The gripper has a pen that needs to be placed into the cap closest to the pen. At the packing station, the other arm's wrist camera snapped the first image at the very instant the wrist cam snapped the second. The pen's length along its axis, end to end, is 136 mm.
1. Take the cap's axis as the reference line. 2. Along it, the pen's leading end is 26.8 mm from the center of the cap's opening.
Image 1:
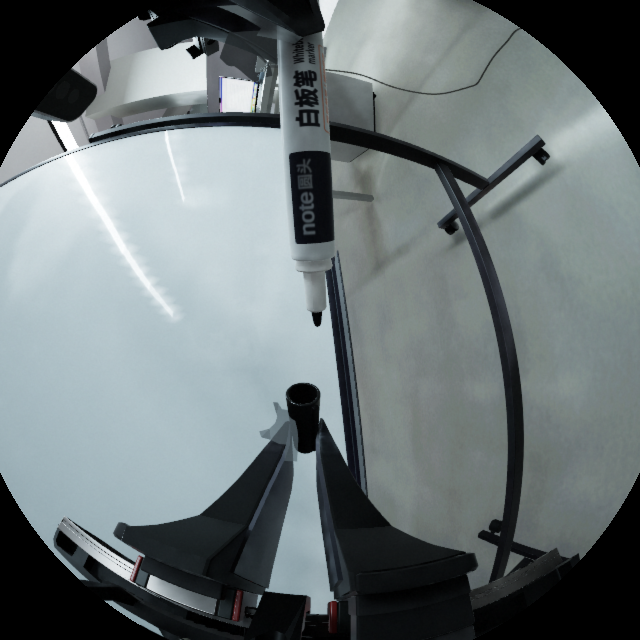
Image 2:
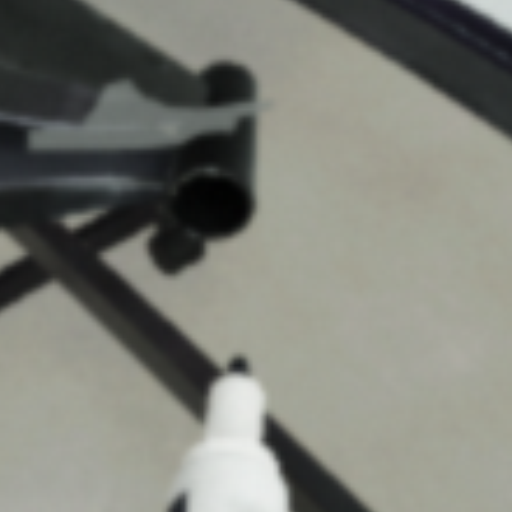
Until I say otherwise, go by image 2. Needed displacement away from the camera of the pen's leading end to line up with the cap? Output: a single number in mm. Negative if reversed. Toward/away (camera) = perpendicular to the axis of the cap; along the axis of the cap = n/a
-6.6
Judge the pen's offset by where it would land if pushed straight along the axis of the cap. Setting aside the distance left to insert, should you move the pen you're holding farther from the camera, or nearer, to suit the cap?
Nearer
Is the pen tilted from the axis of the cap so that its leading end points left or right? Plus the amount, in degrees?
0°
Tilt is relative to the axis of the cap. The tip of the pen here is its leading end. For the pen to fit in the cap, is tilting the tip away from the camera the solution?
No
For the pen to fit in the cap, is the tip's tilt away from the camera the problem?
Yes
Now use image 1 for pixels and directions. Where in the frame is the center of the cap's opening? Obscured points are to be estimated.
(302, 393)
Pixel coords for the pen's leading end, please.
(317, 326)
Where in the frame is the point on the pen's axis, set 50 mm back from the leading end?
(308, 186)
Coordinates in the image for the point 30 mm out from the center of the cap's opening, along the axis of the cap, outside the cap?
(301, 328)
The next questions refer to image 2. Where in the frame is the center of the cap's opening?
(208, 206)
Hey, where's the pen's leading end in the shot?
(239, 358)
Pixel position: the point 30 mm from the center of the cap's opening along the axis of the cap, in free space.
(192, 335)
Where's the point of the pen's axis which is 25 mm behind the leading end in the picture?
(229, 483)
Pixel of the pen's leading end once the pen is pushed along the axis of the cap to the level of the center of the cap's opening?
(248, 242)
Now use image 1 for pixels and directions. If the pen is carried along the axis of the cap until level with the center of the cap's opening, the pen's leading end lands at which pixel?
(316, 381)
